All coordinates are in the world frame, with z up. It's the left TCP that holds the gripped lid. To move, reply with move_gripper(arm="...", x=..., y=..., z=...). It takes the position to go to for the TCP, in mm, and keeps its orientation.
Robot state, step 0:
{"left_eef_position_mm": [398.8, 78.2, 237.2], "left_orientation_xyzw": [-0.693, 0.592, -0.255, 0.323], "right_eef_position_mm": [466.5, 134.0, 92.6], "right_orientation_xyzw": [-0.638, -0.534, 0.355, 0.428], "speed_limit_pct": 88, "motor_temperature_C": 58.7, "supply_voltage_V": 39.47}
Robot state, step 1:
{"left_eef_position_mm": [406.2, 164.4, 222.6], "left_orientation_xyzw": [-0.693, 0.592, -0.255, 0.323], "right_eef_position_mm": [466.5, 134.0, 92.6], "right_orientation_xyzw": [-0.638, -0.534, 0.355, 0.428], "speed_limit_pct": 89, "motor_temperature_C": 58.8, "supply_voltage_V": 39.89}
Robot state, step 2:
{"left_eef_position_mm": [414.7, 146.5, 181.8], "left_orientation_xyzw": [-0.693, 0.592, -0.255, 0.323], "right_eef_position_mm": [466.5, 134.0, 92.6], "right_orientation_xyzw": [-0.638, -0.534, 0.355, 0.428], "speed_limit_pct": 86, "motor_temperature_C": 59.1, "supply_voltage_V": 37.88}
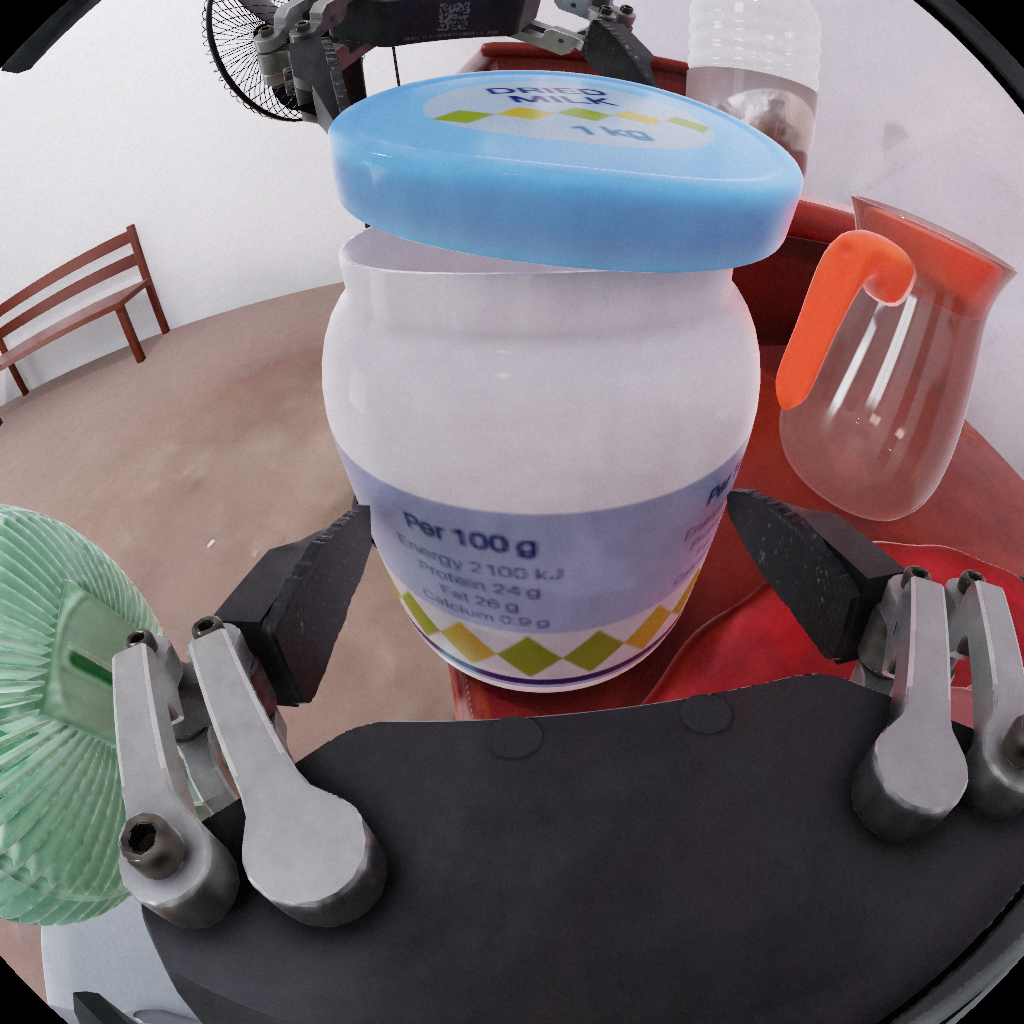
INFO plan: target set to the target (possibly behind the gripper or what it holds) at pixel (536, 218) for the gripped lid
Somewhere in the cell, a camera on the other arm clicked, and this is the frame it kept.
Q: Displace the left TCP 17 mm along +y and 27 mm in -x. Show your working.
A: Now at [414.7, 146.5, 181.8]
Move by [-27.0, 17.0, 0.0]
x: 414.7 - 27.0 = 387.7
y: 146.5 + 17.0 = 163.5
z: 181.8 + 0.0 = 181.8
Answer: move_gripper(arm="left", x=387.7, y=163.5, z=181.8)
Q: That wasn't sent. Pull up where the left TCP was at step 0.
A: [398.8, 78.2, 237.2]
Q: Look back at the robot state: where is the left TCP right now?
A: [414.7, 146.5, 181.8]
